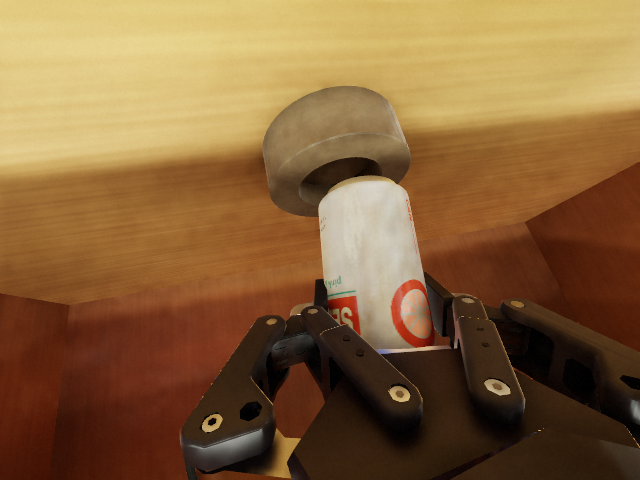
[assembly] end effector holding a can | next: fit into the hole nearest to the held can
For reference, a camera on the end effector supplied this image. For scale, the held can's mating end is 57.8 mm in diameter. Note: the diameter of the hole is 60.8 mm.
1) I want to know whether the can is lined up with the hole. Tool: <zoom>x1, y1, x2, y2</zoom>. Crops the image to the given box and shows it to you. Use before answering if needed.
<zoom>200, 40, 520, 360</zoom>
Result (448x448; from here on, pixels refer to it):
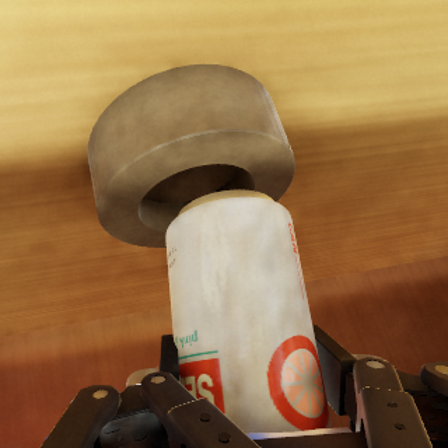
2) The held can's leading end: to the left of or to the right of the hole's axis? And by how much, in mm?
Right, 12 mm
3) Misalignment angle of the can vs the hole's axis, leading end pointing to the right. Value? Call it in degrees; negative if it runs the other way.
8.2
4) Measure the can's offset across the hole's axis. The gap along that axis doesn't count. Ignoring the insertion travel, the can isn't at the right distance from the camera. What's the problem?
It's too close to the camera.
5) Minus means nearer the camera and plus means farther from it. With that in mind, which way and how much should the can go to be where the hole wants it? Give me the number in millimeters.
+8 mm
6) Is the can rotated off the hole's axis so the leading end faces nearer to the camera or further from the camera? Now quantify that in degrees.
Nearer, 0.1°
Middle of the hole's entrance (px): (196, 203)
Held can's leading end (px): (225, 215)
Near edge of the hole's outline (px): (184, 169)
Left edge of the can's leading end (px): (176, 223)
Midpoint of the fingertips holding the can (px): (236, 347)
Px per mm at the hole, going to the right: 2.0
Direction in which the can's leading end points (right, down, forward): [-0.07, -0.95, 0.30]
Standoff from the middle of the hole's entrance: 15 mm
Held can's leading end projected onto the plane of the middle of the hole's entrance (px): (216, 187)
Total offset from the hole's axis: 14 mm
